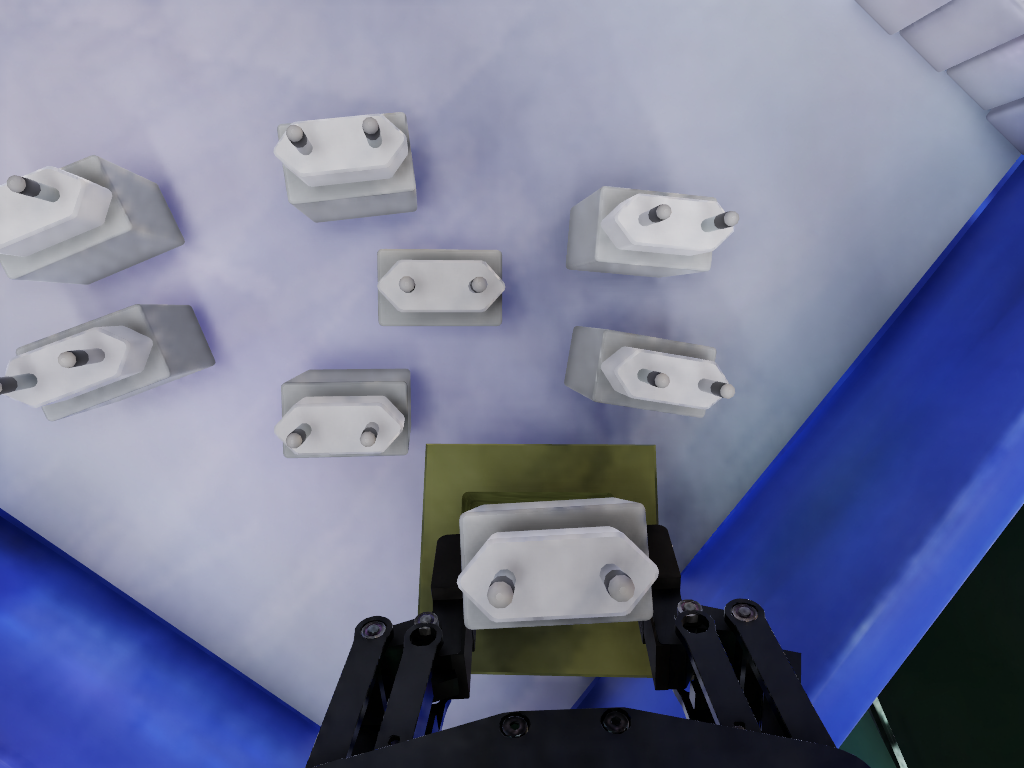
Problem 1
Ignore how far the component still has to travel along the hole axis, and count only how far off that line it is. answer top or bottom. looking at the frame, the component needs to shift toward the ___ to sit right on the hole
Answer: top
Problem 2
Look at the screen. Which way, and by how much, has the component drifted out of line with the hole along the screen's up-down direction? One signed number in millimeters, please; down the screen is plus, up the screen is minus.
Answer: +1 mm
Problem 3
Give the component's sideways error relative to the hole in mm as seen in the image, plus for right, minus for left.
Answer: +4 mm
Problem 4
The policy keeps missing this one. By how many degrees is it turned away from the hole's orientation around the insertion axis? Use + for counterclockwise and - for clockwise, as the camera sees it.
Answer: 4°
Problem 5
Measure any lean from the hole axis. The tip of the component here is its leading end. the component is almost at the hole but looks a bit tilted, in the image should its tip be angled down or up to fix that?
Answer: its tip should be angled down.
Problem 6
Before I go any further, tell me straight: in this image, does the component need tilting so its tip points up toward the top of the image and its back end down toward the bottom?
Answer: No
